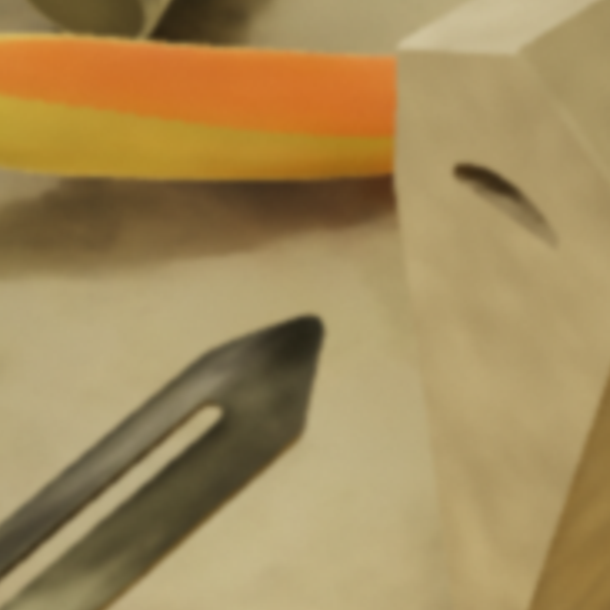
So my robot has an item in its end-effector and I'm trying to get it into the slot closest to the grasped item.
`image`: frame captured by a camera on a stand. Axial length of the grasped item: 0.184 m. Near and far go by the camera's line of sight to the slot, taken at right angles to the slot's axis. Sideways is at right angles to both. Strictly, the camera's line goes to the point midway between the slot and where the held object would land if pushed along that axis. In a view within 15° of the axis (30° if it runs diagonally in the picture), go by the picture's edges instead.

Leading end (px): [320, 320]
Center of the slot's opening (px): [505, 197]
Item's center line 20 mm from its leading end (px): [97, 518]
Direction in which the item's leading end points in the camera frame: [0.69, -0.59, 0.41]
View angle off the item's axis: 73 degrees
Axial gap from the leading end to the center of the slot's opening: 17.5 mm
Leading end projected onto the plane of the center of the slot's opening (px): [503, 198]

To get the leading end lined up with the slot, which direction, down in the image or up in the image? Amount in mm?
0.0 mm

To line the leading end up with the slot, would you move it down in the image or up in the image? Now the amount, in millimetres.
0.0 mm

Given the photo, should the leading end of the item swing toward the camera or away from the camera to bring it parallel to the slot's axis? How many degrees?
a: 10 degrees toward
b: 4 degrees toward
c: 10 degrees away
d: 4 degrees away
c

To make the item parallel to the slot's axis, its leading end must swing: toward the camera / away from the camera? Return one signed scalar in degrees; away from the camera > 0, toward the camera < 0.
10

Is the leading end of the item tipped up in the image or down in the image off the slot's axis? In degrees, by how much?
Up, 8 degrees

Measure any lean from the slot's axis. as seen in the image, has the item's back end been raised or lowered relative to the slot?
it's been lowered.
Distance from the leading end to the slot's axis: 0.4 mm
